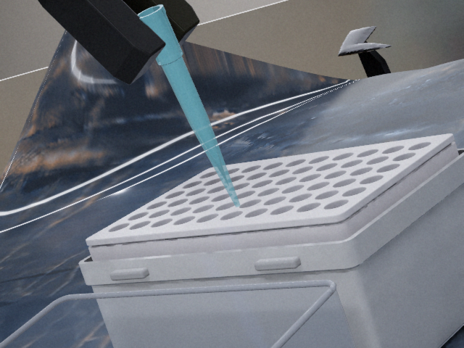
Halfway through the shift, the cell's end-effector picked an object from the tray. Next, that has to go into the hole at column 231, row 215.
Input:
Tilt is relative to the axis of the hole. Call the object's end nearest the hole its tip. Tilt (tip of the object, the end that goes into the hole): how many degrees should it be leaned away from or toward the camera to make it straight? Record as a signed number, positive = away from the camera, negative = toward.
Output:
-9°
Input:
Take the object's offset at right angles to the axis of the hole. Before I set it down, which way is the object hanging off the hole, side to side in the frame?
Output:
Right
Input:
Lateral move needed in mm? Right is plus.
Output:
-3.0 mm
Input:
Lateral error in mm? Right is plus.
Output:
3.0 mm
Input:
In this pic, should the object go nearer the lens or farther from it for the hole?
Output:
Farther
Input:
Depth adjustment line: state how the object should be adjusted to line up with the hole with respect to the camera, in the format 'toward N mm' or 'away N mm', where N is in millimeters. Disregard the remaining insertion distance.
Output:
away 4.5 mm
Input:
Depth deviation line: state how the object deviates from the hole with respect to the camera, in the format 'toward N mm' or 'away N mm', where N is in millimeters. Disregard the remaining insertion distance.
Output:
toward 4.5 mm
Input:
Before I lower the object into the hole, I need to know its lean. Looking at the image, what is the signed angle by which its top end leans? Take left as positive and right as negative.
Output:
6°
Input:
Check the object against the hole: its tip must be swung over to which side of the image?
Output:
Left
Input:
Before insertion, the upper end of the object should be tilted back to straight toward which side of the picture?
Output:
Right
